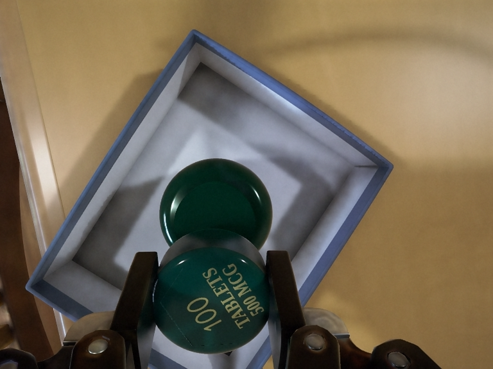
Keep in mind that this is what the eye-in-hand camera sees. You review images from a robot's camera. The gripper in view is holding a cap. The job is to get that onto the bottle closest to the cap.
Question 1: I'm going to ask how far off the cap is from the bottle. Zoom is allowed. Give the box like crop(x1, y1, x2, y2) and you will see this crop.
crop(100, 99, 370, 369)
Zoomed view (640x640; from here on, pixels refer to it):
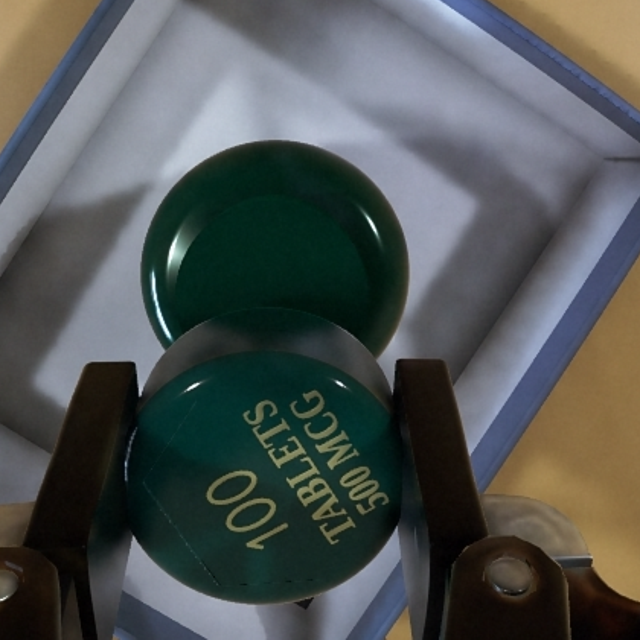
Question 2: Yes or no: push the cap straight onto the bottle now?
No. Tilt the cap's tail end 13° up in the image, pivoting on its leading end. Shift the cap 0.6 mm right and 18.7 mm up in the image. Then slide it straight on.
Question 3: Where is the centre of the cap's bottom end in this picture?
(268, 423)
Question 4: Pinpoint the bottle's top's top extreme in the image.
(271, 199)
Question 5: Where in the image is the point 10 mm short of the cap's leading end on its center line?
(265, 459)
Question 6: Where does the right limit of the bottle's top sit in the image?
(369, 295)
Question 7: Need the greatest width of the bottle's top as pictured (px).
195
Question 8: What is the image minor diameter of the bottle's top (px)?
190
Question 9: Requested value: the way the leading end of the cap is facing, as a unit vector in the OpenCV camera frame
[-0.05, -0.28, 0.96]
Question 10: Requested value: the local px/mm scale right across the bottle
6.3
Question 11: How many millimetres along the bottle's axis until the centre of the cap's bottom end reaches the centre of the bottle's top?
Hard to tell from nearly end-on: roughly 0 to 16 mm. A look from the side would settle it.
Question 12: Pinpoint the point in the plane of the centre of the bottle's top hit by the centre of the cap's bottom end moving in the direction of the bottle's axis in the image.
(269, 411)
